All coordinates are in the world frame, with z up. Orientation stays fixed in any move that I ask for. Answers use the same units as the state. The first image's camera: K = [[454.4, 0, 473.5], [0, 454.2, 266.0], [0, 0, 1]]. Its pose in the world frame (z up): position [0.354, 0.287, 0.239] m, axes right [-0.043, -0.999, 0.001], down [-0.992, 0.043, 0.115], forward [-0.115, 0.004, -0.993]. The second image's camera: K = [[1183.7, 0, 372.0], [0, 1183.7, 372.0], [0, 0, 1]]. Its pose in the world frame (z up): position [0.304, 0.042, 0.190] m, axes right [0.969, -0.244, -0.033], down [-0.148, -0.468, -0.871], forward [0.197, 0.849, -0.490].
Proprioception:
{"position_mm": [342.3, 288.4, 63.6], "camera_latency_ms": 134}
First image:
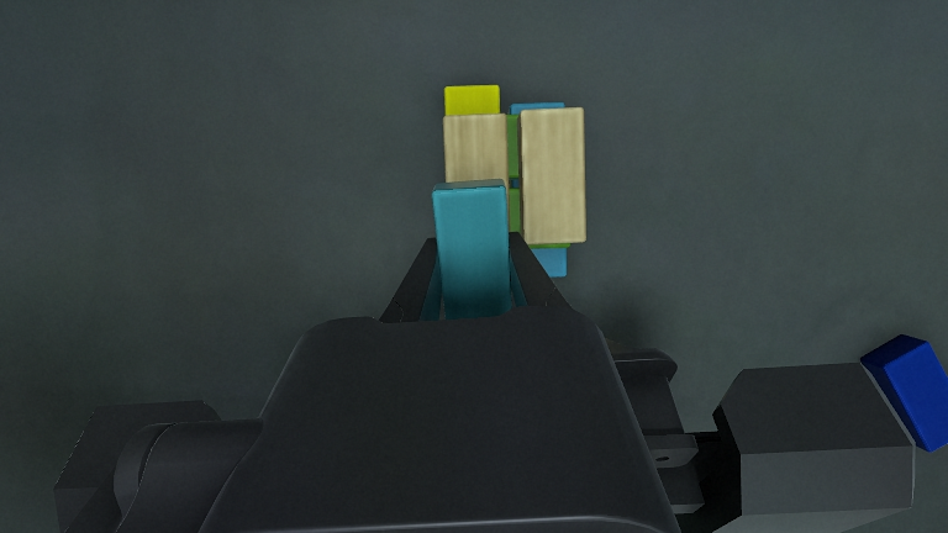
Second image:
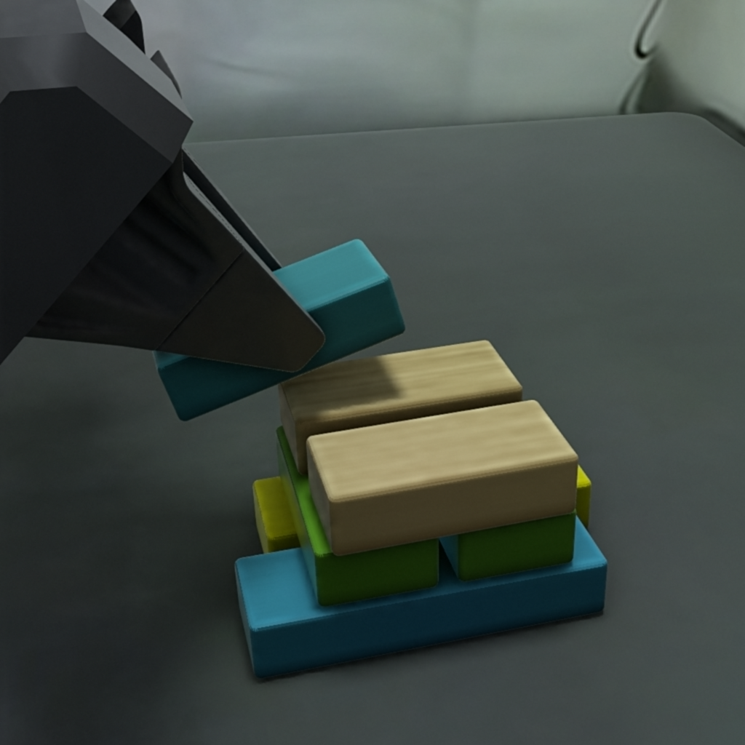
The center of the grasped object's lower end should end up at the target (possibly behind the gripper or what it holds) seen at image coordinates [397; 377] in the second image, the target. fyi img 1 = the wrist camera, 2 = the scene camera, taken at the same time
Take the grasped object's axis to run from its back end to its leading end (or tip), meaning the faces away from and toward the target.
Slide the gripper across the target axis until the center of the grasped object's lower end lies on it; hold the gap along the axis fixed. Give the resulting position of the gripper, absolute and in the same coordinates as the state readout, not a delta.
[369.2, 286.1, 63.6]
